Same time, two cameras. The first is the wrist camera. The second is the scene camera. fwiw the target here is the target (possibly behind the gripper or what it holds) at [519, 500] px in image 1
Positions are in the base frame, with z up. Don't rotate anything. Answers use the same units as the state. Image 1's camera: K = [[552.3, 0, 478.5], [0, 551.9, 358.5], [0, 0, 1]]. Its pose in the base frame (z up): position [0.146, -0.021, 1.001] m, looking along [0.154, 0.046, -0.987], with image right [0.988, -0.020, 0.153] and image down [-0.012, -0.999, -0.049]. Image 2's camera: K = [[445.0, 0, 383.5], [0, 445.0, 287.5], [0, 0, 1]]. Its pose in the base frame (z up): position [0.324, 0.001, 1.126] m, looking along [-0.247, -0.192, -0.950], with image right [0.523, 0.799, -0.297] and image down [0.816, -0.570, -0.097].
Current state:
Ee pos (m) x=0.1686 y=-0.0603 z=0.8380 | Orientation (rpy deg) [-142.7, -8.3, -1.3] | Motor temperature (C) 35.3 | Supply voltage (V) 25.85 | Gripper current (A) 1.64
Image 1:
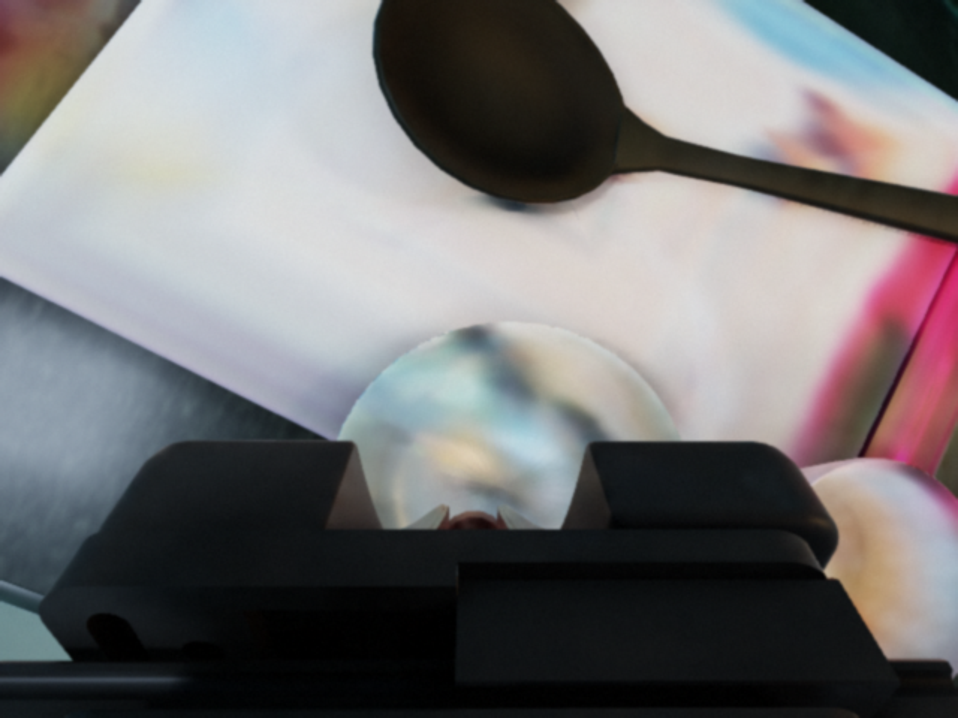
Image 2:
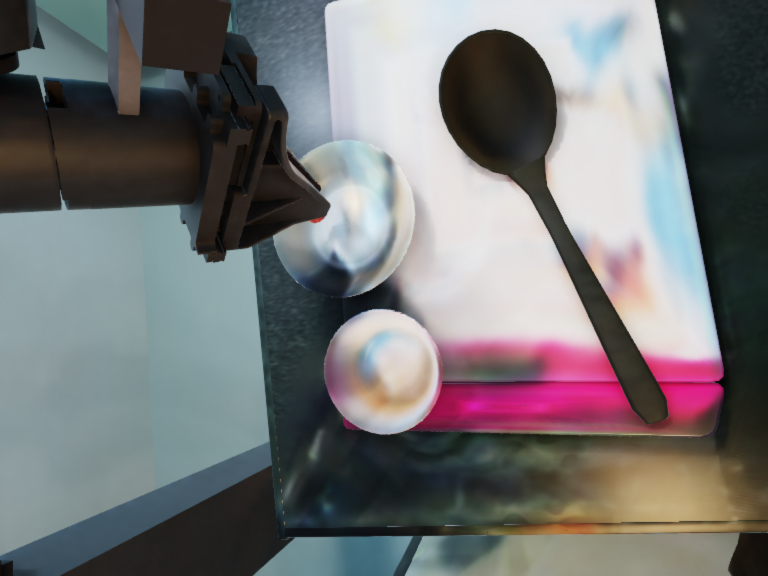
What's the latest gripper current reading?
1.64 A
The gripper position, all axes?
x=0.1686 y=-0.0603 z=0.8380
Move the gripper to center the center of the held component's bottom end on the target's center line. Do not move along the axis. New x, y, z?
x=0.1839 y=-0.0486 z=0.8380
